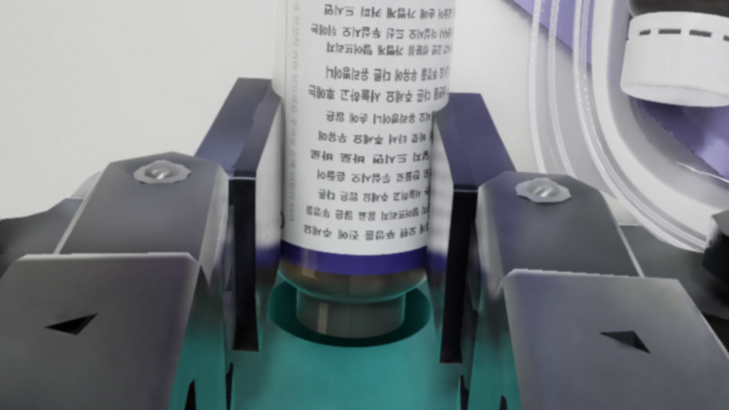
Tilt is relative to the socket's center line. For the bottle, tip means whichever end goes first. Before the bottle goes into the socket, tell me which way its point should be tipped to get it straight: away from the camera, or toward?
Away
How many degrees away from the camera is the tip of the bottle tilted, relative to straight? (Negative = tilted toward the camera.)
-5°
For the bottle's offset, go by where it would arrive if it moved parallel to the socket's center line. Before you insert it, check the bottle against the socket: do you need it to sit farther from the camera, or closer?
Farther
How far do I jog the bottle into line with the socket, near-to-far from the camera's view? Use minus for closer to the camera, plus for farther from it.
+5 mm
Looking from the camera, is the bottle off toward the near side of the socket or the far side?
Near side
